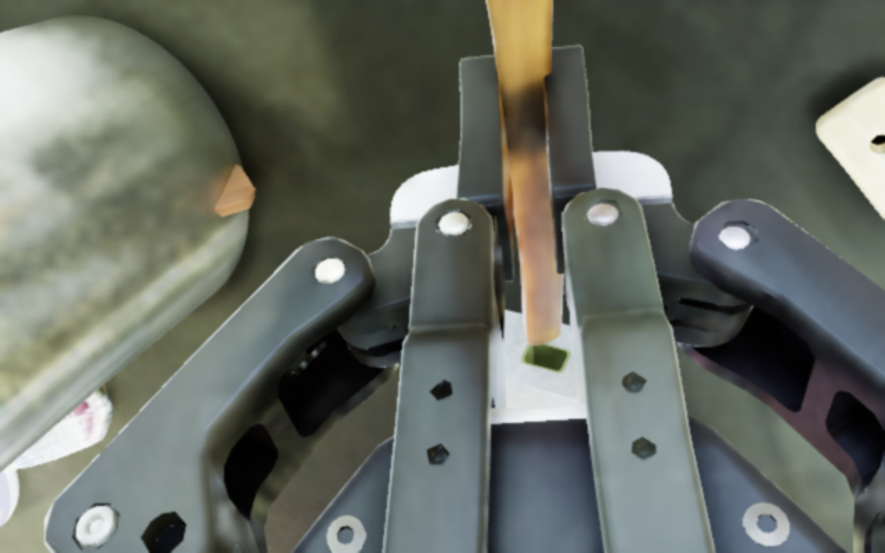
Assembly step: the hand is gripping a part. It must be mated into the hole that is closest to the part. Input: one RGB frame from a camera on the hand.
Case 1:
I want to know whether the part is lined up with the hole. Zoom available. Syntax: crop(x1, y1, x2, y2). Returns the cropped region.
crop(470, 230, 640, 400)
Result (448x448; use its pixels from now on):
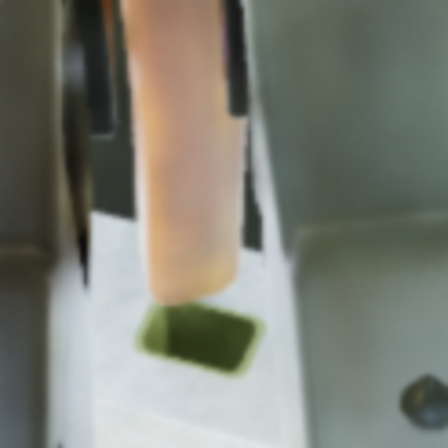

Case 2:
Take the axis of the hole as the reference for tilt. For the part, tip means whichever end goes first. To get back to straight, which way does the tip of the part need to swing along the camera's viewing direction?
Toward the camera

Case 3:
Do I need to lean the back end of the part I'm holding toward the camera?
No.
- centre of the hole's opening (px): (199, 335)

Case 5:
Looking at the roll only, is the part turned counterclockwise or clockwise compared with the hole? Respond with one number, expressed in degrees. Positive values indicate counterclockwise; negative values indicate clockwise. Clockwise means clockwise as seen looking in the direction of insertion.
+34

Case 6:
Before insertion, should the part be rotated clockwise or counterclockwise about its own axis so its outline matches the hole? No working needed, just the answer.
clockwise
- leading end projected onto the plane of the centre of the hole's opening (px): (196, 333)
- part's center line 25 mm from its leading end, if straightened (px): (181, 155)
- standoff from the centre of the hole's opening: 12.1 mm
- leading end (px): (191, 279)
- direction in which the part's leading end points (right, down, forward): [0.13, 0.43, 0.90]
